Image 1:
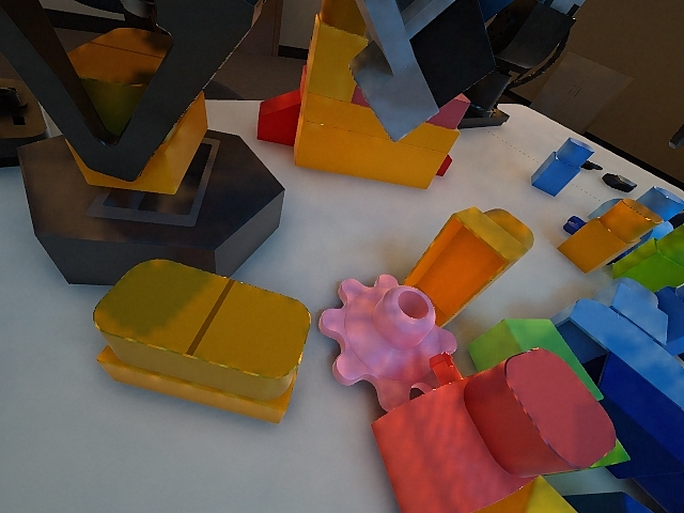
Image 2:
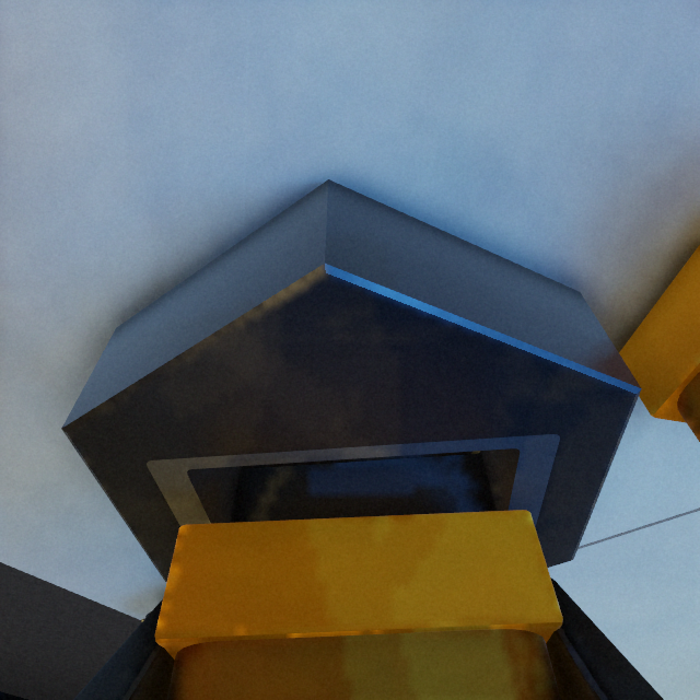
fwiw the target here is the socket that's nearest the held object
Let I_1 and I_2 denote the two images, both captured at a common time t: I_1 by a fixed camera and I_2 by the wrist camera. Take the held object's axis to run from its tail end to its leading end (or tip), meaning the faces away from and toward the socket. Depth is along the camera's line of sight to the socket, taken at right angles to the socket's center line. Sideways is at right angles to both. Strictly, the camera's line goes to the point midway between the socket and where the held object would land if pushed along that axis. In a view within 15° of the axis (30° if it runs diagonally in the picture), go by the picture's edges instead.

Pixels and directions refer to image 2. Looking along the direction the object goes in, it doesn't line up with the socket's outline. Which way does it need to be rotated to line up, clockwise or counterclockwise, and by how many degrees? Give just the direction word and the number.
counterclockwise 3

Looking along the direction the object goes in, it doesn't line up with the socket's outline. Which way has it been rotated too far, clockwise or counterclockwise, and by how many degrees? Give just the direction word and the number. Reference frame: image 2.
clockwise 3

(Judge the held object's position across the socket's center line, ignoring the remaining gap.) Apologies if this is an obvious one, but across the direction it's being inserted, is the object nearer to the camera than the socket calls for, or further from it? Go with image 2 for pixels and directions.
further

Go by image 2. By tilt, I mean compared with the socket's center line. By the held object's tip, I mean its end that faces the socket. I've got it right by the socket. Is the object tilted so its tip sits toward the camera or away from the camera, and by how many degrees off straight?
Tip toward the camera, 3°
